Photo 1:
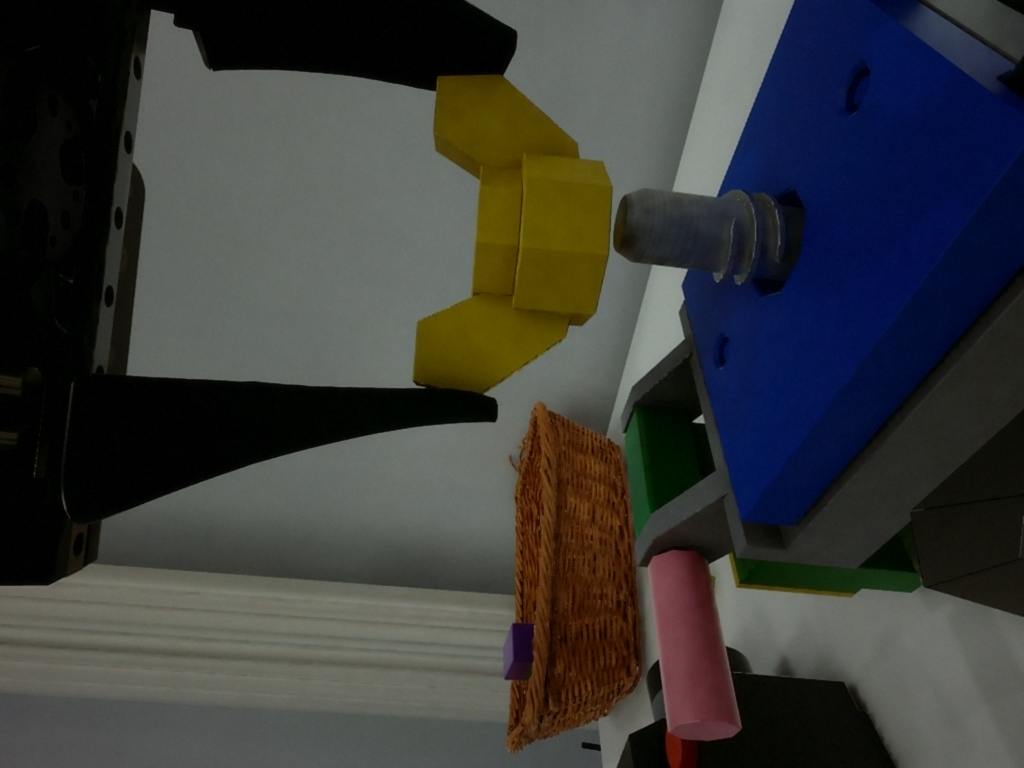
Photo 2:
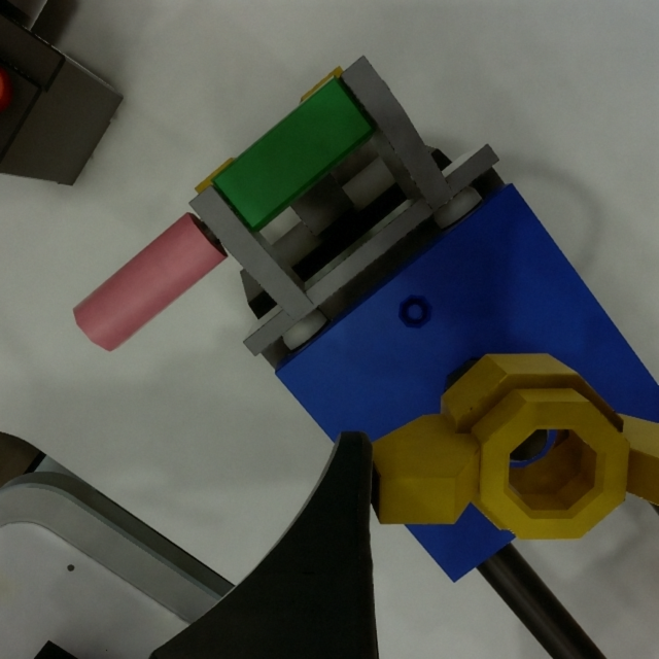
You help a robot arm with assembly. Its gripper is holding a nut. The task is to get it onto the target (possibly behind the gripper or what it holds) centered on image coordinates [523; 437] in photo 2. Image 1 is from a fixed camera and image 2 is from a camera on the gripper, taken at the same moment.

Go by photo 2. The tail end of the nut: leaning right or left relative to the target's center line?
Left
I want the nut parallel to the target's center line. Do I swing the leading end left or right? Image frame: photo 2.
Left
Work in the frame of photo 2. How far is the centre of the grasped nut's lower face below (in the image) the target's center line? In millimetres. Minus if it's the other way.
-5.0
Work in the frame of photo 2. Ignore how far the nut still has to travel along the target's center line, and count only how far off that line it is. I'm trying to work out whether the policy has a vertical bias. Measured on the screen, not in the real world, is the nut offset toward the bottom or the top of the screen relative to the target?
Top
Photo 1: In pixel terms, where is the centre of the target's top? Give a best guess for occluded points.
(619,223)
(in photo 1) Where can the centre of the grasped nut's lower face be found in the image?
(594,247)
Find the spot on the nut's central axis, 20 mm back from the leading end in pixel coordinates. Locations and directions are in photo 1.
(506,239)
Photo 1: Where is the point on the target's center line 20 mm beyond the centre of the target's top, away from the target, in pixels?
(529,212)
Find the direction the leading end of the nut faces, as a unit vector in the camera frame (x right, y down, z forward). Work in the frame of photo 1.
[0.99, 0.07, 0.07]
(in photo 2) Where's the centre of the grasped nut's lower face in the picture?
(512,423)
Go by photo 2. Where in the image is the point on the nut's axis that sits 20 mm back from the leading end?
(541,458)
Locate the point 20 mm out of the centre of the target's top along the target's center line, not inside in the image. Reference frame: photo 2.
(556,471)
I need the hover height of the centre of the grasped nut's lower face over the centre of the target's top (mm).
4.1
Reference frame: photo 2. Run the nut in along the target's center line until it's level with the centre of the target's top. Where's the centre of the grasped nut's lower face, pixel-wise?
(506,418)
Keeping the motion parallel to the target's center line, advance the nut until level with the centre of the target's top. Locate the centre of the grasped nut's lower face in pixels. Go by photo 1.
(612,249)
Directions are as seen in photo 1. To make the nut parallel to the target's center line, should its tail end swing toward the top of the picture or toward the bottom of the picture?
Up
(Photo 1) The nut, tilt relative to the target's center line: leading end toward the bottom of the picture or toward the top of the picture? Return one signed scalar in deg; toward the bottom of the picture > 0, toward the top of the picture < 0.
-2
